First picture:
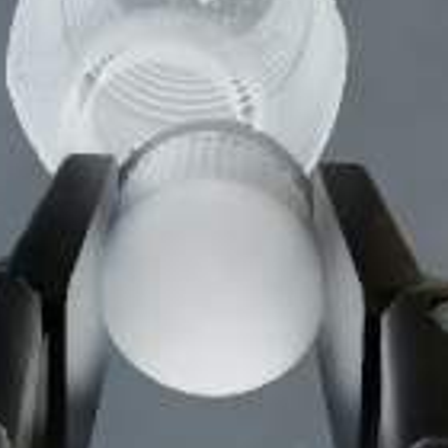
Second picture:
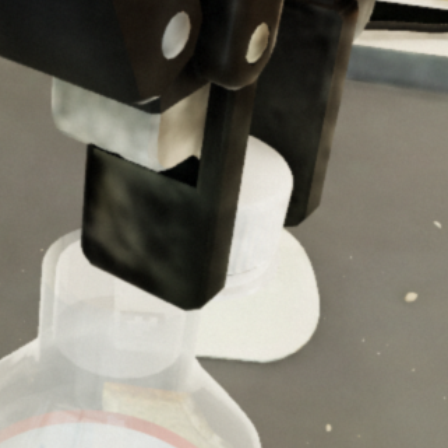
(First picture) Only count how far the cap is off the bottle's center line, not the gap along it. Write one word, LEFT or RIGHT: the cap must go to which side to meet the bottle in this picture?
LEFT

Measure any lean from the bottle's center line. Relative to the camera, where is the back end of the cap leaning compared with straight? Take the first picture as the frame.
Away from the camera

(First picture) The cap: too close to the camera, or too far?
Too far

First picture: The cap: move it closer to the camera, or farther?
Closer
